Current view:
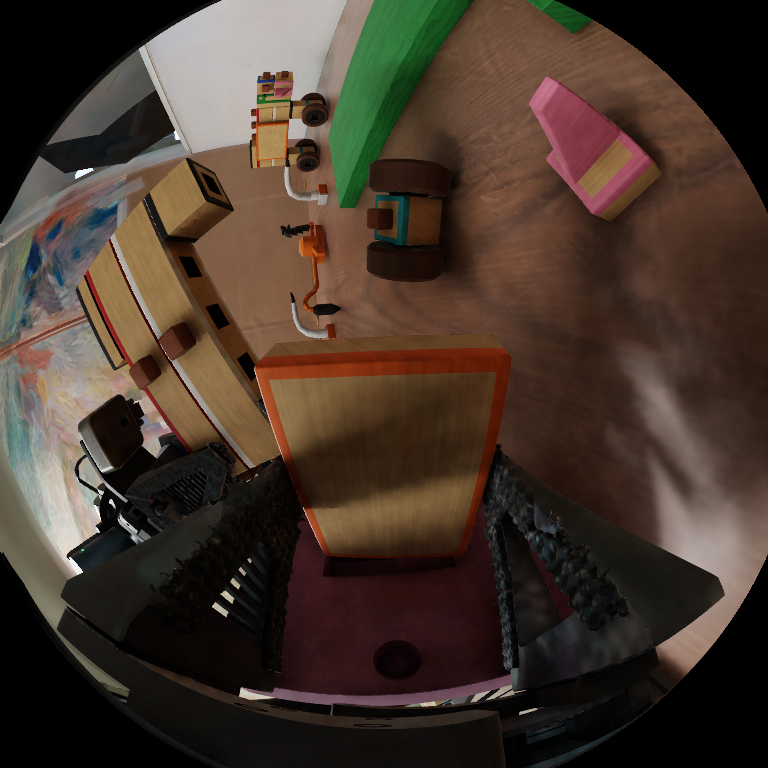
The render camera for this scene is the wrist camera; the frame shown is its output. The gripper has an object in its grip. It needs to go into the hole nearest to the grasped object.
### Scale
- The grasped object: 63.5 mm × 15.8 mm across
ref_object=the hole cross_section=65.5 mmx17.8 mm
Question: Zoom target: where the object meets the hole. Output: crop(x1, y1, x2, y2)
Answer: crop(180, 260, 610, 690)
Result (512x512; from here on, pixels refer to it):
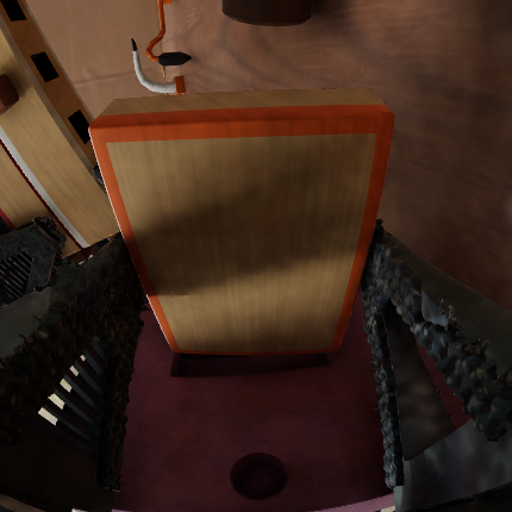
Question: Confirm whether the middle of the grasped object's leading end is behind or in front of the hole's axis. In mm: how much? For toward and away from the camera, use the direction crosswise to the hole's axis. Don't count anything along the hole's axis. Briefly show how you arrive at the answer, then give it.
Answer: Leading end at (255, 338), hole at (250, 357)
Gap along the axis ≈ 12.3 mm
Pushed straight in, it lands at (257, 357)
Its miss has a component of 0.5 px toward the viewer
Scale that way ≈ 1.82 px/mm
Offset = 0.5 / 1.82 = 0.3 mm
So: 0.3 mm in front
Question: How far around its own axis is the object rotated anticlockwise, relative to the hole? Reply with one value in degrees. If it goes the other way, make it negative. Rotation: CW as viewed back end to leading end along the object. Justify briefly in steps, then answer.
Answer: Across its leading end, its midline runs from (174, 336) to (336, 334)
Matched to the hole, that would run from (174, 341) to (335, 329)
So it's rolled about 5° clockwise
So: -5
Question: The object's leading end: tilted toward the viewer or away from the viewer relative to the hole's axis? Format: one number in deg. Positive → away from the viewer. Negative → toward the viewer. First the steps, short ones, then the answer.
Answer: If it were straight, the object would be seen about 41° from end-on
It's seen about 29° from end-on
Its back end leans 41 - 29 = 12° toward the viewer, so its leading end points away from the viewer
So: +12
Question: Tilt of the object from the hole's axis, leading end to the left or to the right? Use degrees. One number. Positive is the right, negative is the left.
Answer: -1
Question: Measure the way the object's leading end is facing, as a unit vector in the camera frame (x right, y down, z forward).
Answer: [0.06, 0.87, 0.49]
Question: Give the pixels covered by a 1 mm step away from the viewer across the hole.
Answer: 1.8
